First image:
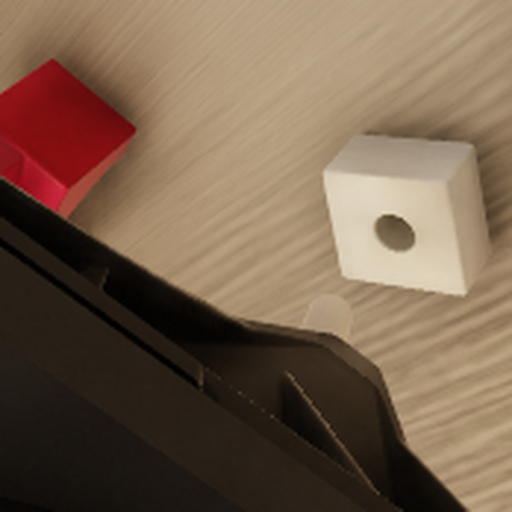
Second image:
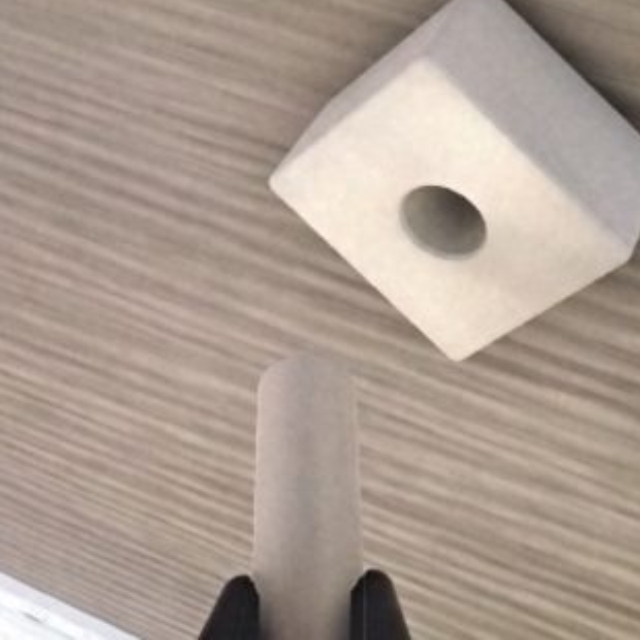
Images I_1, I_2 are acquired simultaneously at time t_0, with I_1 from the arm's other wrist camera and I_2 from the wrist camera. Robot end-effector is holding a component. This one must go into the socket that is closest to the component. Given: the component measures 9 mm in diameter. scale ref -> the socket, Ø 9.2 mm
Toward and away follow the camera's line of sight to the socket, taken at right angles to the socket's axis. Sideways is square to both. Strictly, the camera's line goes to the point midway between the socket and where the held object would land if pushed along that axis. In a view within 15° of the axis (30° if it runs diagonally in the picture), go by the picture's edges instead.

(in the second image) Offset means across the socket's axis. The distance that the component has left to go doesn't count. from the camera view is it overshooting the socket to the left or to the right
to the left
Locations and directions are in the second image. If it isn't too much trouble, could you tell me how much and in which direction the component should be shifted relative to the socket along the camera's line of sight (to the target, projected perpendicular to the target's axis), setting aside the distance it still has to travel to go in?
1.1 mm toward the camera
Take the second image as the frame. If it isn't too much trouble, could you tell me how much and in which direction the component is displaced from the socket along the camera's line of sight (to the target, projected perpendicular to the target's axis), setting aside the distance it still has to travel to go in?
1.1 mm away from the camera
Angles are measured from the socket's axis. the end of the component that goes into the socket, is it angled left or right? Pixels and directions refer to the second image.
left
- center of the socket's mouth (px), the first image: (393, 234)
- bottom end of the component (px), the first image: (330, 314)
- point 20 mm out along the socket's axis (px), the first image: (353, 289)
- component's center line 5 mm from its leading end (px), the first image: (327, 324)
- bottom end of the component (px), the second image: (307, 385)
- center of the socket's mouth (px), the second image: (441, 225)
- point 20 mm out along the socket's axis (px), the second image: (365, 351)
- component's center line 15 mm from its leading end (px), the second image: (307, 523)
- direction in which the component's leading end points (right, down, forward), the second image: [0.03, -0.63, 0.78]
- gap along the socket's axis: 26.3 mm
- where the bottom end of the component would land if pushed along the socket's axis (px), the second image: (413, 216)
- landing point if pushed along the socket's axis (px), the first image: (384, 240)
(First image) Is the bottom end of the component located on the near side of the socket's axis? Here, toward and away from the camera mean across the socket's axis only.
no
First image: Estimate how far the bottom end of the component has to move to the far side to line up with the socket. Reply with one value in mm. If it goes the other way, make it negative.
-3.0
